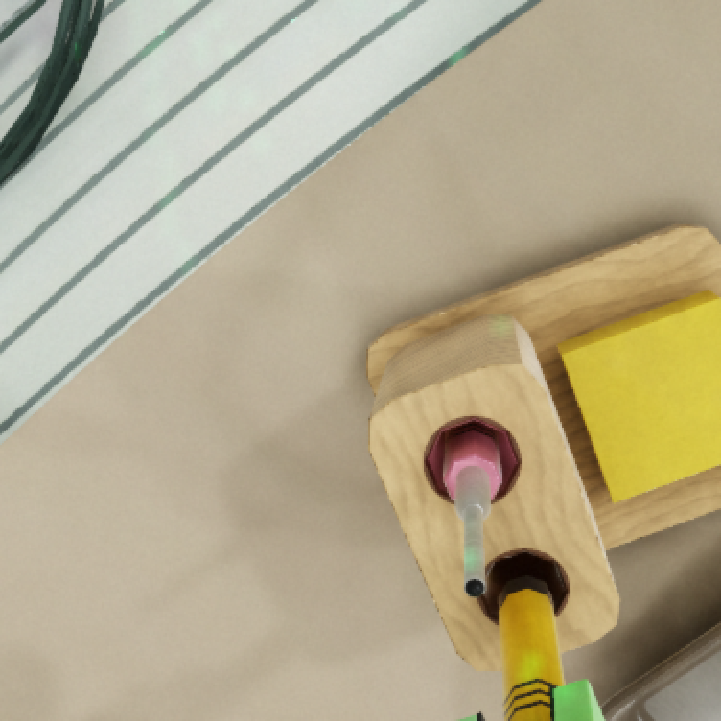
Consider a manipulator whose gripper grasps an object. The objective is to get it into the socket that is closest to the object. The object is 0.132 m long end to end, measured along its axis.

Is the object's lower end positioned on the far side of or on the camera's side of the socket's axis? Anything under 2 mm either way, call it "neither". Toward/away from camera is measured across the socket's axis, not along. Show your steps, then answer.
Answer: Leading end at [525, 596], socket at [523, 590]
Gap along the axis ≈ 2.7 mm
Pushed straight in, it lands at [524, 592]
Its miss has a component of 1.5 px away from the camera
Scale that way ≈ 3.38 px/mm
Offset = 1.5 / 3.38 = 0.4 mm
=> neither
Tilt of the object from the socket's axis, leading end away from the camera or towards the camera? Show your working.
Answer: If it were straight, the object would be seen about 28° from end-on
It's seen about 30° from end-on
Its tail end leans 30 - 28 = 2° away from the camera, so its leading end points towards the camera
=> Towards
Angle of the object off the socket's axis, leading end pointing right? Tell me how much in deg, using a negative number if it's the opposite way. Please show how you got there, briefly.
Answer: Leading end at [525, 596]
30 mm back along its center line: [531, 660]
If it were straight, that would be at [532, 655]
The difference has a component of 1.5 px left
At about 4.32 px/mm, that's 1.5 / 4.32 = 0.3 mm
Its tail end leans asin(0.3 / 30) = 1° that way, so its leading end points right
=> 1
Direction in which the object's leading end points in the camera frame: [-0.01, -0.31, 0.95]
